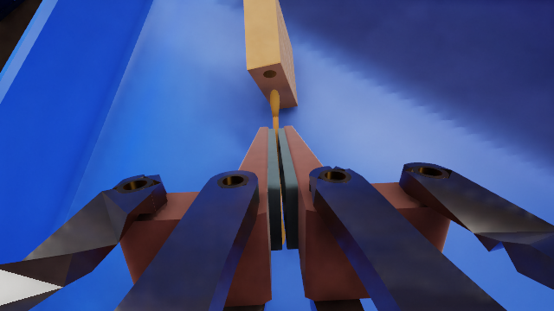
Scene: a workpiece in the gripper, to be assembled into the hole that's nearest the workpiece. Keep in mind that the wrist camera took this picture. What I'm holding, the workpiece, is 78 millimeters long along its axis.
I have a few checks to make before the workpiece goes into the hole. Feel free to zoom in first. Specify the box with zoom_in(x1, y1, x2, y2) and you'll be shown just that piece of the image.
zoom_in(210, 50, 330, 170)
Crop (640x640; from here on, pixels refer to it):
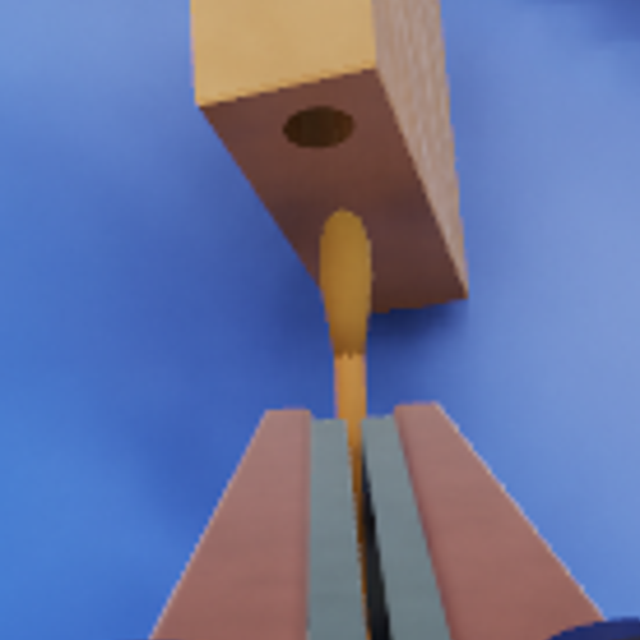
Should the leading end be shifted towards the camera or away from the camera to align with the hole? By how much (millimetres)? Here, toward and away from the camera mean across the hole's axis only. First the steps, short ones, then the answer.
Leading end at (342, 211), hole at (319, 128)
Gap along the axis ≈ 3.2 mm
Pushed straight in, it lands at (340, 180)
Its miss has a component of 53.3 px away from the camera
Scale that way ≈ 6.2 px/mm
Offset = 53.3 / 6.2 = 8.6 mm
Final answer: Towards, 8.6 mm
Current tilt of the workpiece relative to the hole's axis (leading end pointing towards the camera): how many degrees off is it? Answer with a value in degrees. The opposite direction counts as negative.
15
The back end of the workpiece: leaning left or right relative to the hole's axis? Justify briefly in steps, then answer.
Leading end at (342, 211)
20 mm back along its center line: (352, 428)
If it were straight, that would be at (358, 415)
The difference has a component of 6.9 px left
At about 11.07 px/mm, that's 6.9 / 11.07 = 0.6 mm
Its back end leans asin(0.6 / 20) = 2° that way, so its leading end points right
Final answer: Left
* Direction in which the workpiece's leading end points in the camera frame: [-0.04, -1.00, -0.04]
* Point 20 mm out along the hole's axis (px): (334, 343)
